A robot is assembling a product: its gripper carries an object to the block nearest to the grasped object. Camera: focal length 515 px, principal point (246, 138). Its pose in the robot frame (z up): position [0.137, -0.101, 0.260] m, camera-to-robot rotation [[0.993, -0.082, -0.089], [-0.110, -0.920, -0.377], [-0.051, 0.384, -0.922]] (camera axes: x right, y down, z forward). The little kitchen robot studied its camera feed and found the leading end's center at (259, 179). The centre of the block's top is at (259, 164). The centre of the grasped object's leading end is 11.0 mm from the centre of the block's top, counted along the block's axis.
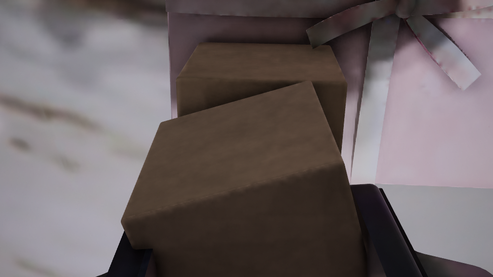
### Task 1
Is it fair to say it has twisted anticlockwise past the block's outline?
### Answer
Yes

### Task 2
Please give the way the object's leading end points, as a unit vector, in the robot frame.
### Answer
[-0.05, 0.02, -1.00]

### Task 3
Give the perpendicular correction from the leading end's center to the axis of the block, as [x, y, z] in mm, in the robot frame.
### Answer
[-0.4, -0.8, 0.0]

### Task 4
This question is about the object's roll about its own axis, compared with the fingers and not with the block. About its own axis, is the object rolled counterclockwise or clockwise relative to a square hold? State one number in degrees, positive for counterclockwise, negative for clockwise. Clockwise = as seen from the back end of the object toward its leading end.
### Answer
13

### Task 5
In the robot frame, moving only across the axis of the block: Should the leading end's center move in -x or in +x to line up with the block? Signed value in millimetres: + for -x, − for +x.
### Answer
0.4

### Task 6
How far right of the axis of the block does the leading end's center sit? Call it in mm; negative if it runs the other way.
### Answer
0.3

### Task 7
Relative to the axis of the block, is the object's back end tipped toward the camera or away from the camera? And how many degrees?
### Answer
away, 1°

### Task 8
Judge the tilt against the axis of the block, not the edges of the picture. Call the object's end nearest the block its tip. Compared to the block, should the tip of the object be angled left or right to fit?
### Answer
Right.

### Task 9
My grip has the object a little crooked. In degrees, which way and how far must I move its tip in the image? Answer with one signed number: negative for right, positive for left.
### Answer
-3°

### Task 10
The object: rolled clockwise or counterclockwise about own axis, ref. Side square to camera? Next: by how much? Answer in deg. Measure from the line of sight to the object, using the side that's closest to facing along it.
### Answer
counterclockwise, 13°

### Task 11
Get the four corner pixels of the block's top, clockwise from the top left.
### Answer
(174, 76), (349, 81), (334, 242), (181, 236)

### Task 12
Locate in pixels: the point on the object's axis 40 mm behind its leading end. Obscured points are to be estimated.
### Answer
(264, 269)

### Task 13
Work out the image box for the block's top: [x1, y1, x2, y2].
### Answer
[174, 76, 349, 242]

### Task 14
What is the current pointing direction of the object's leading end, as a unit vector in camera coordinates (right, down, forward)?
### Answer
[0.00, -0.40, 0.92]

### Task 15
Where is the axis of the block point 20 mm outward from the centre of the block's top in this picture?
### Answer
(257, 197)

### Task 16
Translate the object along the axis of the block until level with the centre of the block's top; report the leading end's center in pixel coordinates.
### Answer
(260, 162)

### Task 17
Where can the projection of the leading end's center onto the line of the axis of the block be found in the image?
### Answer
(258, 181)
